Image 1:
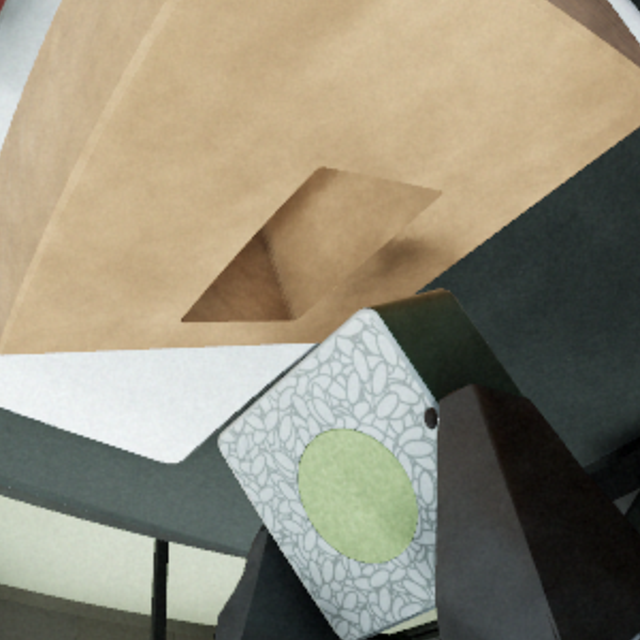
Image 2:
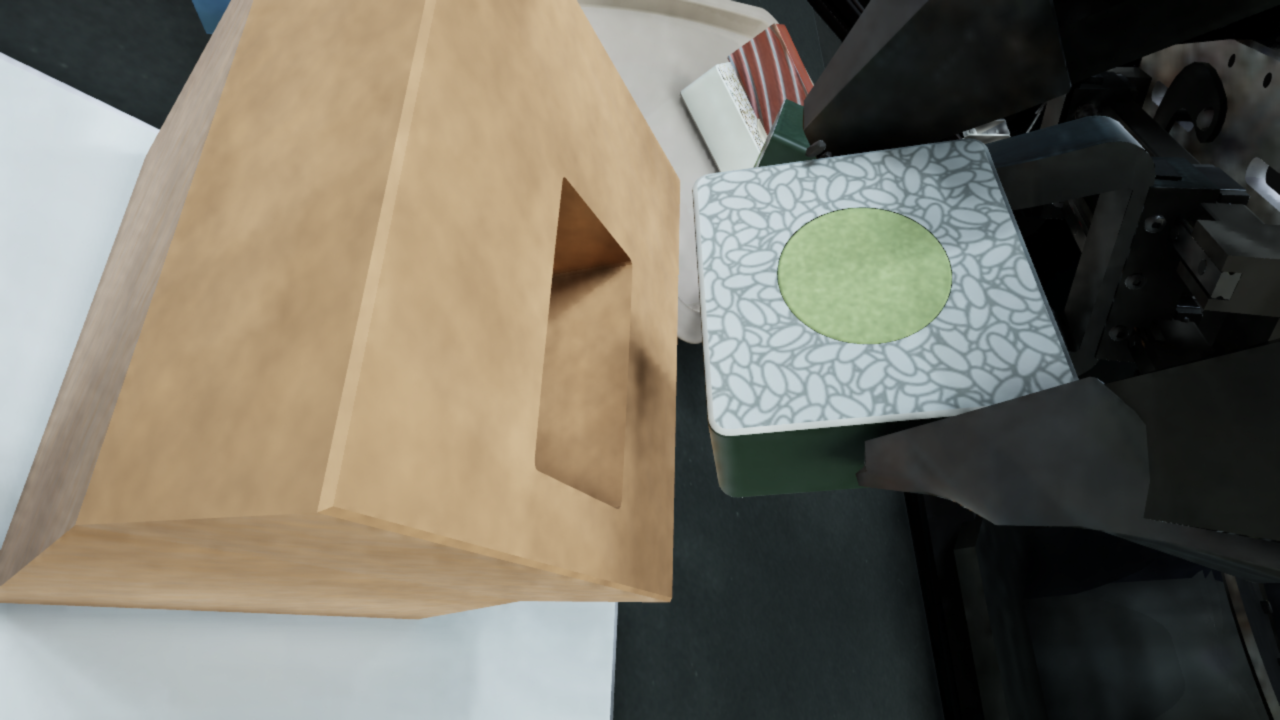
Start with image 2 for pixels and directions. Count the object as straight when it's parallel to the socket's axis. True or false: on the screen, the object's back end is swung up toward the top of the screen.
False
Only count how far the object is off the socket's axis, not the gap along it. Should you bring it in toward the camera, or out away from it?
Out away from it
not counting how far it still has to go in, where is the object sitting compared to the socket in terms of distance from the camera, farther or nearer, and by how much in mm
nearer, 1.9 mm
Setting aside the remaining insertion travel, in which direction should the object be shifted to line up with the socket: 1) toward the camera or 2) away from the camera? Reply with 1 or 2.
2
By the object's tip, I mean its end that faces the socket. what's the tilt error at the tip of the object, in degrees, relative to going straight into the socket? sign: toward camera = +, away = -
+14°
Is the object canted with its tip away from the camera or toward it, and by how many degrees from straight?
Tip toward the camera, 14°
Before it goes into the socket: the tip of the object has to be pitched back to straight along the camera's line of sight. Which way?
Away from the lens
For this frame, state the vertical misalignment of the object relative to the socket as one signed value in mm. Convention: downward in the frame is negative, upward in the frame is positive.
-0.7 mm
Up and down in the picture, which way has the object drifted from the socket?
Down
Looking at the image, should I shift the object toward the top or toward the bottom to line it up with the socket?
Shift it toward the top of the image.
